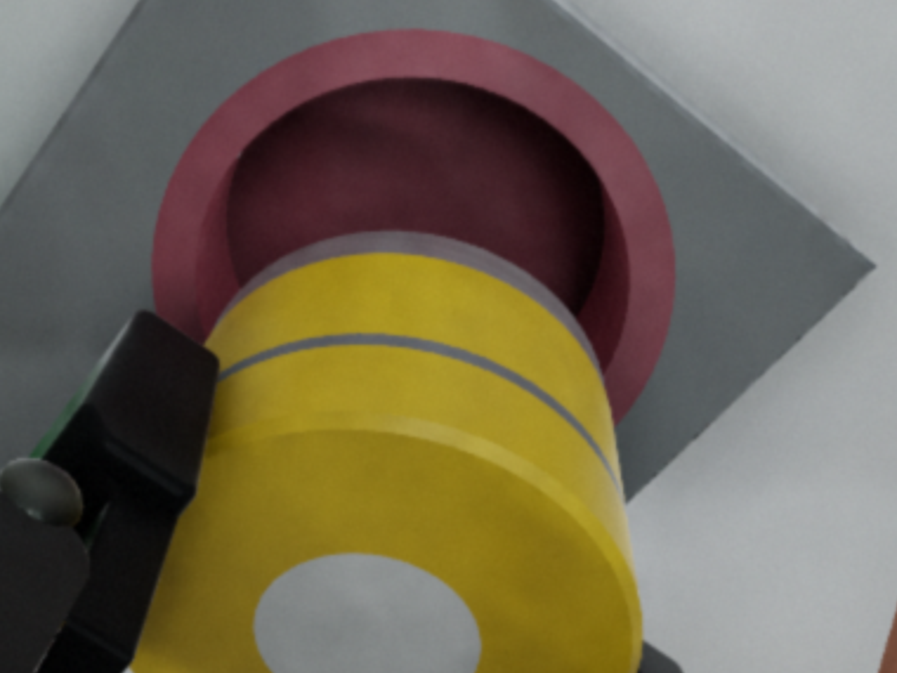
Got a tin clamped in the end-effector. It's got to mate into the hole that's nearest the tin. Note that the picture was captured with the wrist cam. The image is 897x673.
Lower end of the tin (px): (399, 411)
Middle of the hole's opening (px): (409, 292)
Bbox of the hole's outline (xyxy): [195, 78, 628, 476]
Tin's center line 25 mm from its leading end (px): (369, 618)
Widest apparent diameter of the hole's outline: 434 px
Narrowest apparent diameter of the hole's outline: 398 px
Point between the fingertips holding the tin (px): (357, 589)
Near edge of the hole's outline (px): (424, 77)
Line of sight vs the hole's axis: 23.4 degrees
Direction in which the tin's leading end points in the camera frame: [0.11, -0.45, 0.88]
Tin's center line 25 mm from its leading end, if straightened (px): (386, 589)
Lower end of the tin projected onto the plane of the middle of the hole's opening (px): (402, 373)
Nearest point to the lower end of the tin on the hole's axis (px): (407, 325)
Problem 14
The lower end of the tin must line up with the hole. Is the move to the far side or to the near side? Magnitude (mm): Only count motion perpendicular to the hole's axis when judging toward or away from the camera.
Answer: Near side, 8.8 mm
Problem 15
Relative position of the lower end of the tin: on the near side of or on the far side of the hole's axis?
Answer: Far side
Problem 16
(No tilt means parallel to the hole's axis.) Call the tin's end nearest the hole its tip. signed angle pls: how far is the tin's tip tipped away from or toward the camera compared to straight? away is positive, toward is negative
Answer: -6.5°
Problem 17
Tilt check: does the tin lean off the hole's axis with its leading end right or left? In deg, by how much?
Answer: Right, 2.5 degrees
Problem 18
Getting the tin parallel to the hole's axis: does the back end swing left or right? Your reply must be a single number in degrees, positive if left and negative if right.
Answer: -2.5
